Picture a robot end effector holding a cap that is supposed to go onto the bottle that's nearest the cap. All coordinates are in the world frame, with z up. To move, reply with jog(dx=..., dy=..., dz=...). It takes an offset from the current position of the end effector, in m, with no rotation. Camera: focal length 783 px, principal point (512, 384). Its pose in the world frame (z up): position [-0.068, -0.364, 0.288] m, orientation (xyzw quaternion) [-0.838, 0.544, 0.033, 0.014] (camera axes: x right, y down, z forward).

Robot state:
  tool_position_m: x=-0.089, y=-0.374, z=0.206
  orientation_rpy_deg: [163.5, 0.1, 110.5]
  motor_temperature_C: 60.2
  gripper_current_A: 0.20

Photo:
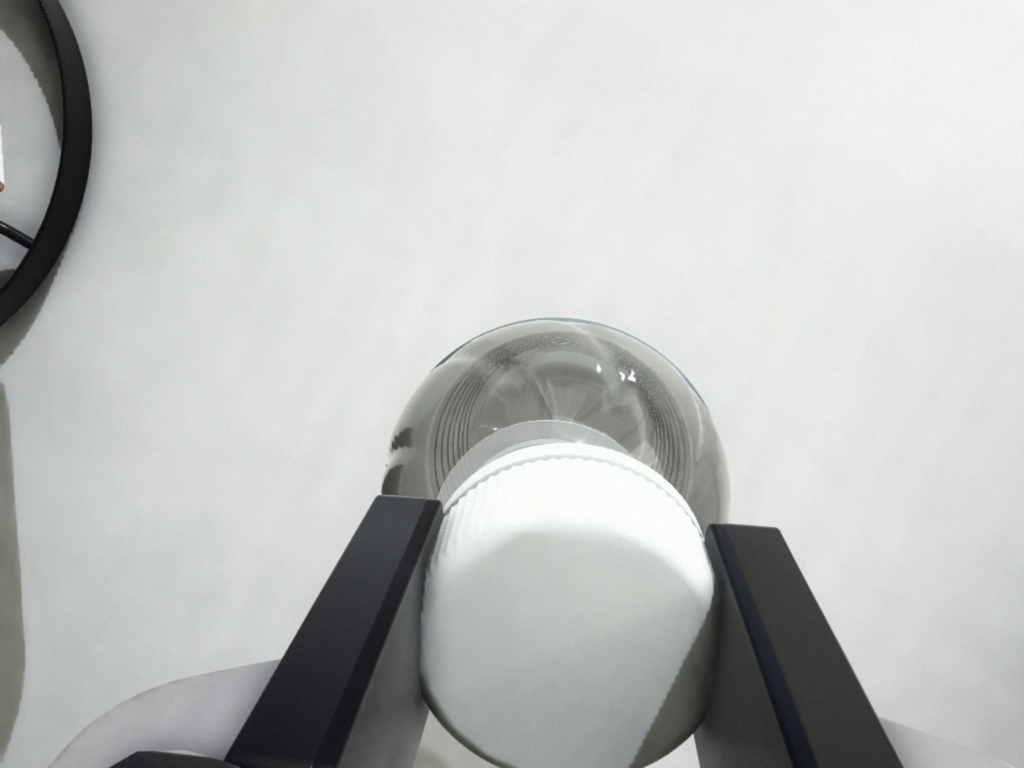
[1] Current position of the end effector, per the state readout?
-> x=-0.089, y=-0.374, z=0.206

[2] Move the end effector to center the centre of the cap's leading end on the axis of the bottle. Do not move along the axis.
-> jog(dx=-0.002, dy=0.002, dz=0.000)
